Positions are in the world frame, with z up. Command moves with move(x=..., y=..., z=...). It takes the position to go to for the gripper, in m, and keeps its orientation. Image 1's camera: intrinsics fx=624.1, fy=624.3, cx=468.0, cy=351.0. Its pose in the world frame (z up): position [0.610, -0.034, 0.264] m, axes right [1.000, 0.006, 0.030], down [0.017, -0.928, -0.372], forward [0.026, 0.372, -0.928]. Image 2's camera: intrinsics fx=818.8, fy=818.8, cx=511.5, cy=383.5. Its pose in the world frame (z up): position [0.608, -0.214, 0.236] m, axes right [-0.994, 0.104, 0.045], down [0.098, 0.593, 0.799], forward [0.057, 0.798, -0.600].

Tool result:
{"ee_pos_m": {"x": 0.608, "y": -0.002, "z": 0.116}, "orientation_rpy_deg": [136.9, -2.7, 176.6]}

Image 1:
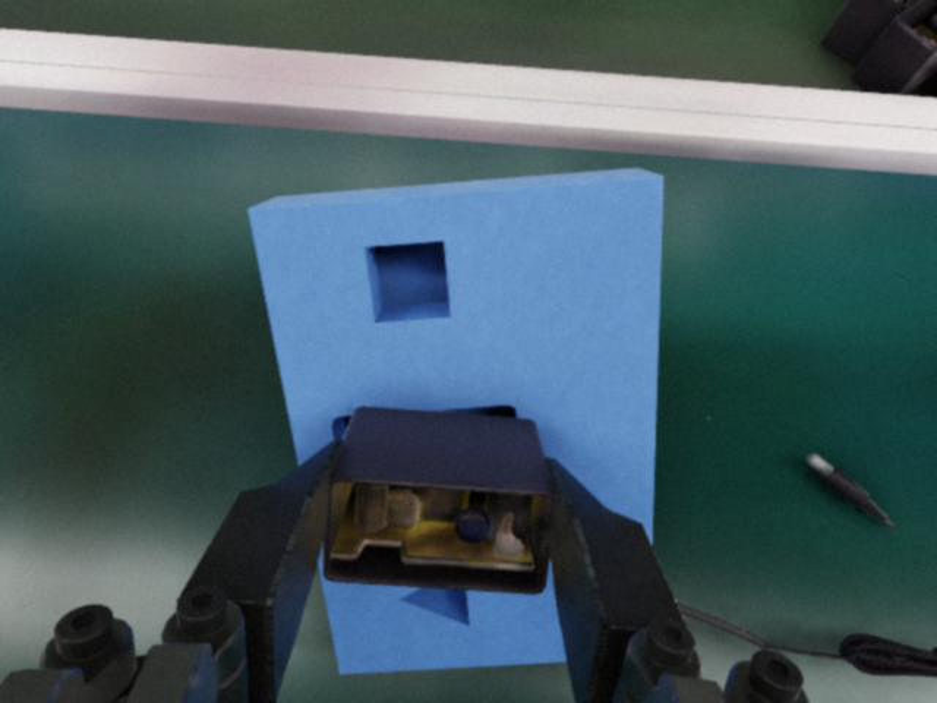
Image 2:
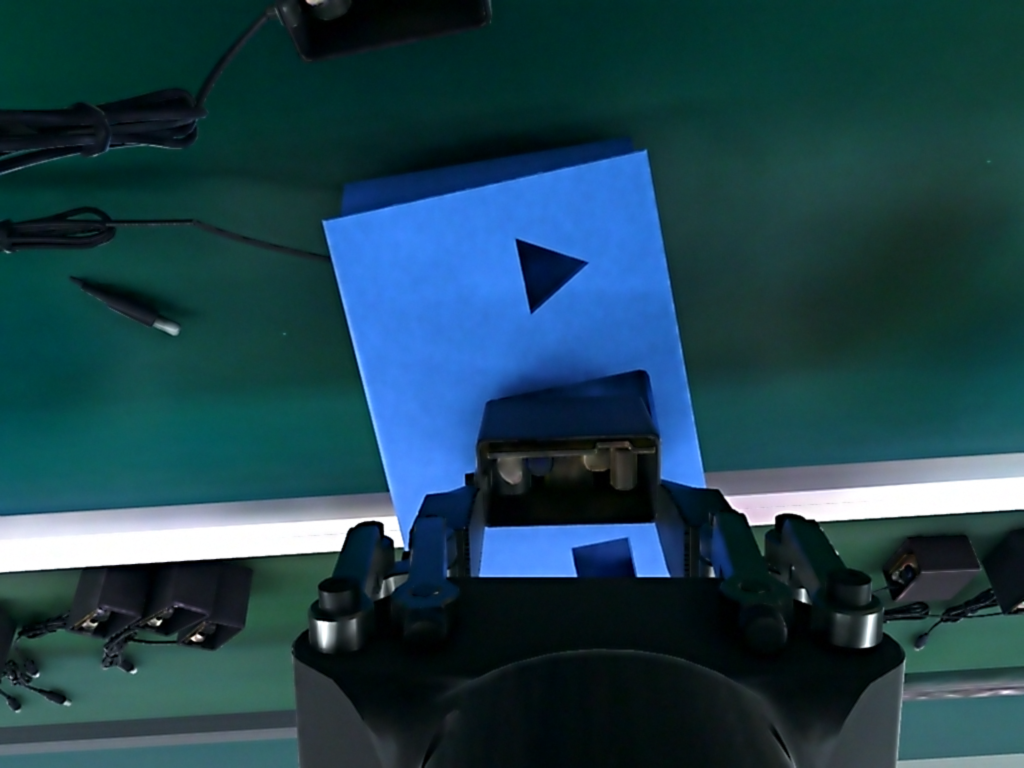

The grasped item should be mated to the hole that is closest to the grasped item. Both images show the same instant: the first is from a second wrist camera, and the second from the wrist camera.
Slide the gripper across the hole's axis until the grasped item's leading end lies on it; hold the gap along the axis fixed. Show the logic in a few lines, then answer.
Now at {"x": 0.608, "y": -0.002, "z": 0.116}
Move by {"x": -0.004, "y": -0.001, "z": -0.001}
x: 0.608 - 0.004 = 0.604
y: -0.002 - 0.001 = -0.003
z: 0.116 - 0.001 = 0.115
Answer: move(x=0.604, y=-0.003, z=0.115)
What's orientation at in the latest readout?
[136.9, -2.7, 176.6]
